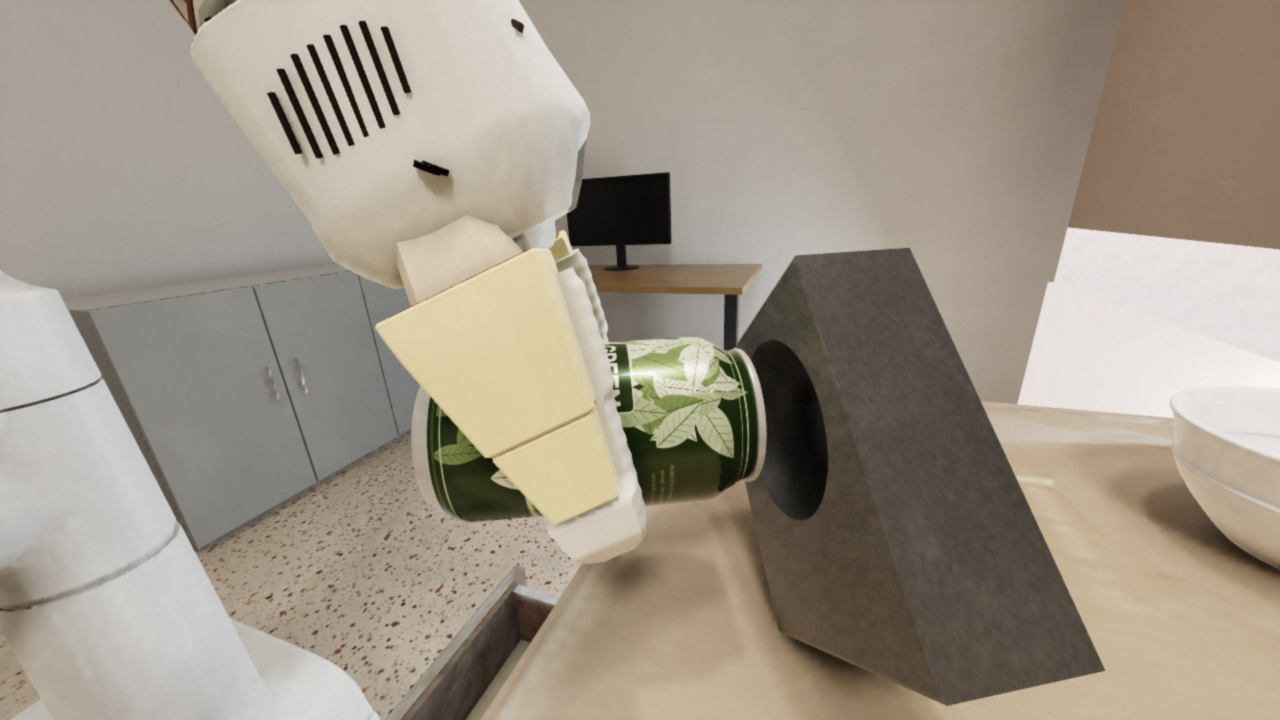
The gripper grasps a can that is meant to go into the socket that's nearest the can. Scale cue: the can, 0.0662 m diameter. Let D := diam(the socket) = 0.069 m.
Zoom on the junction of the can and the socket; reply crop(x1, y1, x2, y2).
crop(240, 40, 890, 690)
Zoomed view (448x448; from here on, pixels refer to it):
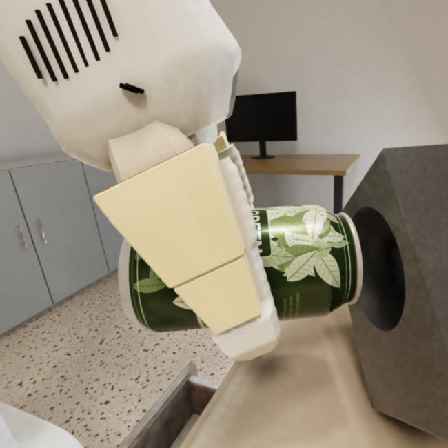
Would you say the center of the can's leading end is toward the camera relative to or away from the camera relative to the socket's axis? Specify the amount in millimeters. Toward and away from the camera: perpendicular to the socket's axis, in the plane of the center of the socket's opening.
11 mm away
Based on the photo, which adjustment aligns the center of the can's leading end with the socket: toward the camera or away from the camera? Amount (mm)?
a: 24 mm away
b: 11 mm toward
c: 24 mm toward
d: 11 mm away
b
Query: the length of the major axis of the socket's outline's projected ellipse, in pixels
126
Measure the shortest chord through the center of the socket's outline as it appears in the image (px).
53
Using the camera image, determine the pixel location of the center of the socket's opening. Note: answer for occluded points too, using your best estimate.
(371, 267)
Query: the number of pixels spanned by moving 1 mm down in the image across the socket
1.8
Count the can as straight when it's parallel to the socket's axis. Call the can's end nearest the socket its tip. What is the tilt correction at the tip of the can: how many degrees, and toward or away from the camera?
3° away from the camera
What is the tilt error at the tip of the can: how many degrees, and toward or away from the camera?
3° toward the camera
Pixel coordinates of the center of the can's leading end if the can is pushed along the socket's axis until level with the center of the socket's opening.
(361, 255)
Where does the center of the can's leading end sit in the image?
(346, 257)
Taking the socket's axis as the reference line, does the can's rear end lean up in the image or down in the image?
Up
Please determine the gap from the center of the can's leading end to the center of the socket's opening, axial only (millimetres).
9
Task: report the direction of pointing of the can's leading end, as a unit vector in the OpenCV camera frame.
[0.99, -0.06, 0.08]
